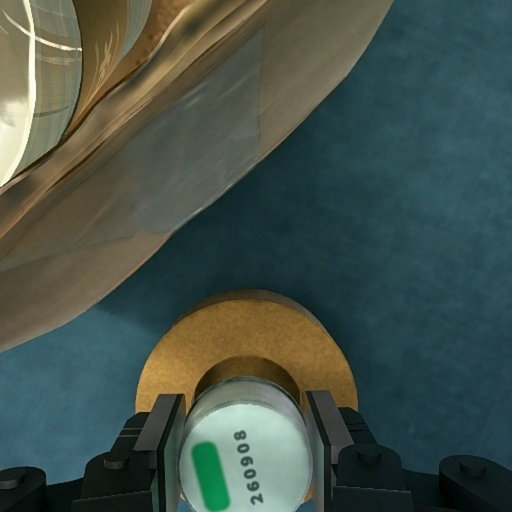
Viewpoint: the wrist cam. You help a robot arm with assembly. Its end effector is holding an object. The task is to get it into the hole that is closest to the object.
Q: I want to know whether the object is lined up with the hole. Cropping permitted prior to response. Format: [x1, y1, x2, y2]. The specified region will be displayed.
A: [120, 272, 360, 512]
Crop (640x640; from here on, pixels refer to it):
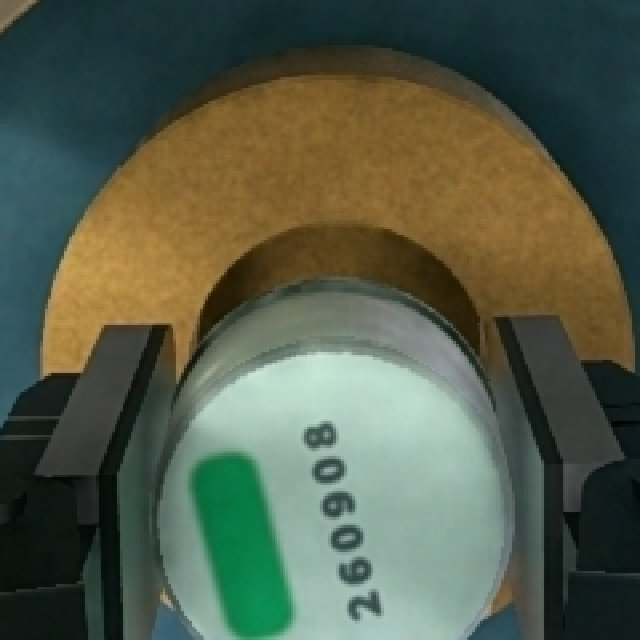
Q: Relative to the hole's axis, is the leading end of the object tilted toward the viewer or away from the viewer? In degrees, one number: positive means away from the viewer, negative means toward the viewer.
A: 1
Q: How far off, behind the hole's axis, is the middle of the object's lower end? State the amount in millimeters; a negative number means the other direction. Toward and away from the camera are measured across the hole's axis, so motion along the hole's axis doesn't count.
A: -2.9
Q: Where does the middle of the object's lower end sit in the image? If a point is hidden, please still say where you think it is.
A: [333, 440]
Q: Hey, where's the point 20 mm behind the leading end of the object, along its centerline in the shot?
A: [332, 523]
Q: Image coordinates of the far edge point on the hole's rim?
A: [335, 517]
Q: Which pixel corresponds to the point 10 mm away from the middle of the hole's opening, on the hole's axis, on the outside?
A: [337, 398]
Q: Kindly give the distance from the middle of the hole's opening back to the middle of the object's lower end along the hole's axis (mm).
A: 30.3 mm
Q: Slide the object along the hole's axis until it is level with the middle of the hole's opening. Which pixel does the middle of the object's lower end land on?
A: [336, 346]
